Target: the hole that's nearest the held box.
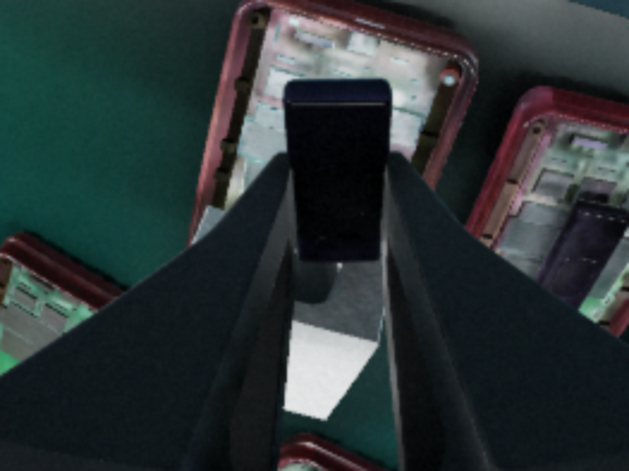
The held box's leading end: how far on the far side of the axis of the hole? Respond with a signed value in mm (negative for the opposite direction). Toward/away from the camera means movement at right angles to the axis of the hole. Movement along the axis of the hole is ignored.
7
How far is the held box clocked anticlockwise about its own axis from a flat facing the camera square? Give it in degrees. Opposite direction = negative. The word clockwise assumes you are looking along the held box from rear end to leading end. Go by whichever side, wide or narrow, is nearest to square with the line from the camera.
0.1
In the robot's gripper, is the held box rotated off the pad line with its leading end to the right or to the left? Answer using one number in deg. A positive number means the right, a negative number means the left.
0.1
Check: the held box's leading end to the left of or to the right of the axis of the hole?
right
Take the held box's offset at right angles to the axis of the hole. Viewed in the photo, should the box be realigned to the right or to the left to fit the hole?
Left
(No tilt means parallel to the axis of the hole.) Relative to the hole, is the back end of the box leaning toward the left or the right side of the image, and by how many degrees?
Toward the left side, 12.0 degrees
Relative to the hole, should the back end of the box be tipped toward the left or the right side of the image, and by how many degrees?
Toward the right side, 12.0 degrees
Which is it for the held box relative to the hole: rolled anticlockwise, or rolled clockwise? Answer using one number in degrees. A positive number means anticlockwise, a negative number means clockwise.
11.6
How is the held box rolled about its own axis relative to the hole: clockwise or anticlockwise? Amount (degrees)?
11.6° anticlockwise
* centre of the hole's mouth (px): (286, 271)
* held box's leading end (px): (339, 254)
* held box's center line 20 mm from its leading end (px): (338, 194)
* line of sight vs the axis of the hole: 30.5°
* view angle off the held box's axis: 31.5°
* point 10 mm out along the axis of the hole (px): (295, 244)
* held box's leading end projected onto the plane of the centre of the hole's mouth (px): (337, 259)
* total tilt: 12.5°
